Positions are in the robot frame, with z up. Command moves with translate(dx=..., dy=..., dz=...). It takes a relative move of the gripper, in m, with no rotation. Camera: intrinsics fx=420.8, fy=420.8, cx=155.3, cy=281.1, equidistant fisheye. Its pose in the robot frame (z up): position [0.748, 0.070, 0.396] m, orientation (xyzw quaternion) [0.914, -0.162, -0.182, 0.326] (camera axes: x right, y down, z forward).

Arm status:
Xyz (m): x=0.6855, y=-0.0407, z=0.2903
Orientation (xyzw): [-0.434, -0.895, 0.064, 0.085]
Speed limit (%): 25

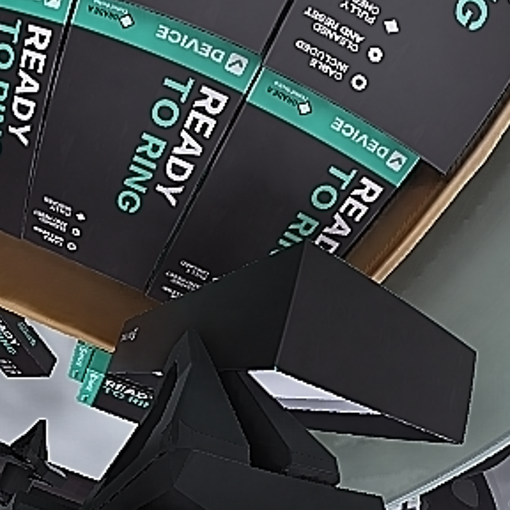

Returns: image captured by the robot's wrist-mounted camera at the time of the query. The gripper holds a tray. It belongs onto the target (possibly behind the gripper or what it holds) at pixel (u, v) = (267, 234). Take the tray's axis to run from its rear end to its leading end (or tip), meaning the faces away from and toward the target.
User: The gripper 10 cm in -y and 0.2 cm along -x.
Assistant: translate(dx=-0.0020, dy=-0.1000, dz=0.0000)
